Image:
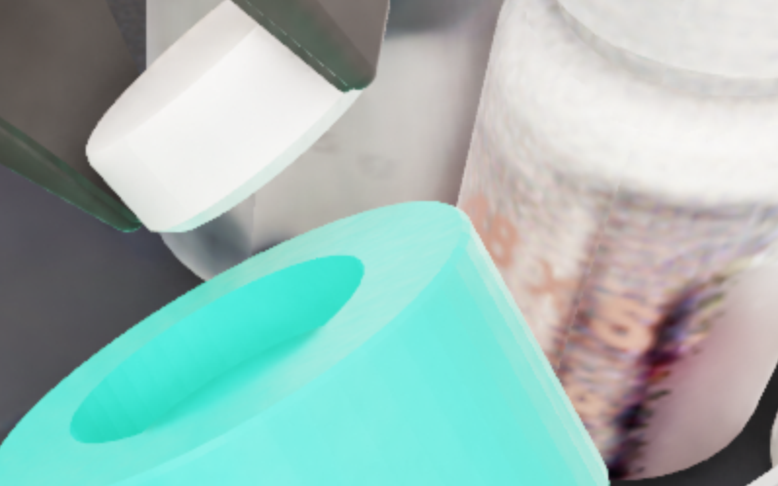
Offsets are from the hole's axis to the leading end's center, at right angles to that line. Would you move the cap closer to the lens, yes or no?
Yes
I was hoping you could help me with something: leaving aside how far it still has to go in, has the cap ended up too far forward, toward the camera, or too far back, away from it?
back
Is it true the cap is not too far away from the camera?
No
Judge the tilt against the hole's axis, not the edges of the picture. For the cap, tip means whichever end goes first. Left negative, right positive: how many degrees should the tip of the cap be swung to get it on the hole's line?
-10°
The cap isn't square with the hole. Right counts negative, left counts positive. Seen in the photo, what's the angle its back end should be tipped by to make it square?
-10°
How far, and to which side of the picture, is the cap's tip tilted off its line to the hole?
10° to the right
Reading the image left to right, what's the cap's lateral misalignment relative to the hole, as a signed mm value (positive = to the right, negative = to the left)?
+14 mm
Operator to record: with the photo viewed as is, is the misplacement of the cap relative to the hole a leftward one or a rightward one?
Rightward
